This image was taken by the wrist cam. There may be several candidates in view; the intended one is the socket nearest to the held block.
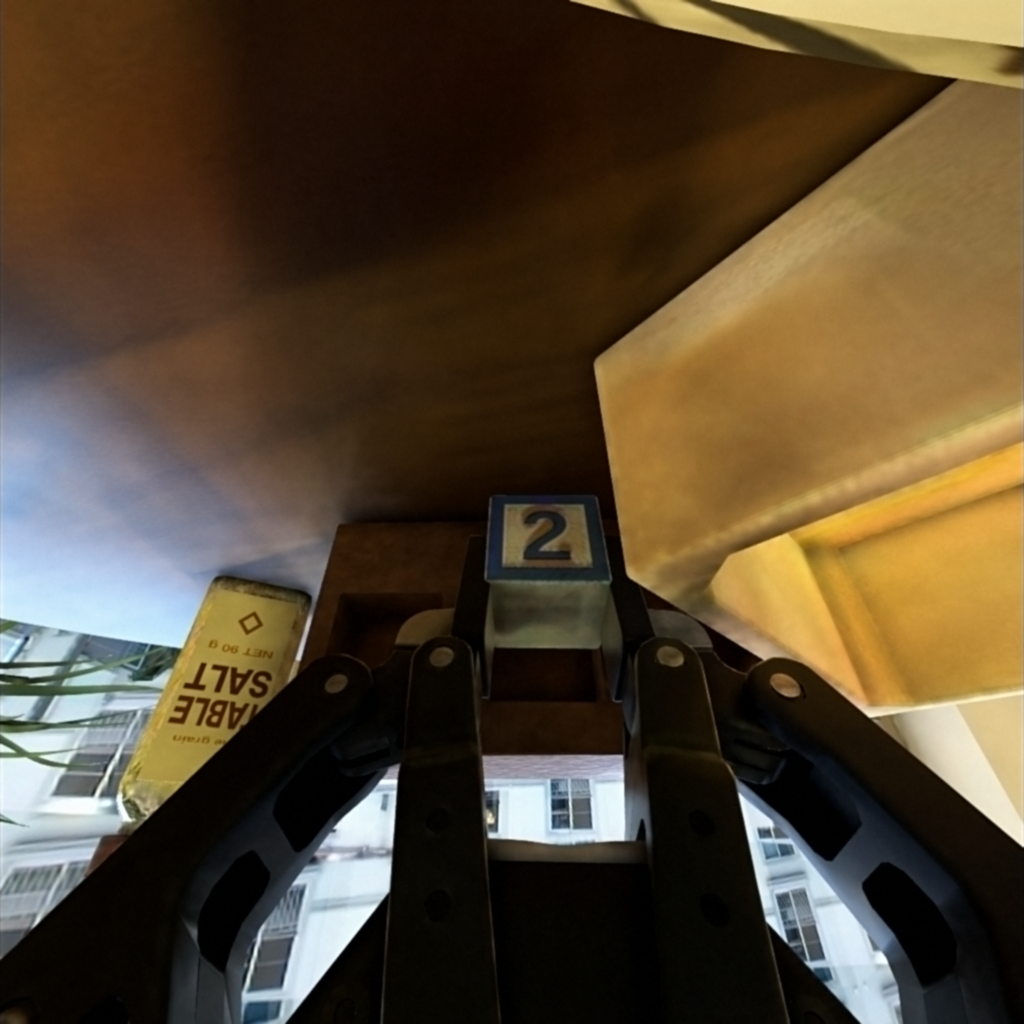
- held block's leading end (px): [543, 603]
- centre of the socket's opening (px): [542, 642]
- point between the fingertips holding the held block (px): [544, 561]
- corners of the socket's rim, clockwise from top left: [488, 591], [593, 589], [606, 701], [484, 702]
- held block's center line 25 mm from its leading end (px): [546, 546]
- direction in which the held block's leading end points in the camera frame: [0.02, 0.73, 0.69]
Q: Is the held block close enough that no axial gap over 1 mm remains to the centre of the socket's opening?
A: no
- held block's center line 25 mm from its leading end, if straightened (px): [546, 558]
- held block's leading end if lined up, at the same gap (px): [543, 629]
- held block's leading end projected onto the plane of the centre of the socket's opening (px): [542, 617]
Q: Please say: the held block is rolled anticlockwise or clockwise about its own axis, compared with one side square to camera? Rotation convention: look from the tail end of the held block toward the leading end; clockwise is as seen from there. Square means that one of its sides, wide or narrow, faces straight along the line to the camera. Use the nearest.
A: anticlockwise
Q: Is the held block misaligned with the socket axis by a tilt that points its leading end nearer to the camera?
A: yes
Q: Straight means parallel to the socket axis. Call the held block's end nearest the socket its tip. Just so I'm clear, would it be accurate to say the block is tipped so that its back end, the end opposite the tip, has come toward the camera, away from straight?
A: No
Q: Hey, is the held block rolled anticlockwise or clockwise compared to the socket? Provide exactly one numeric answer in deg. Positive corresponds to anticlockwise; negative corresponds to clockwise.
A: -1
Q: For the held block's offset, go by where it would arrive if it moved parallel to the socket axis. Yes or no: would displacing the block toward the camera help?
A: Yes
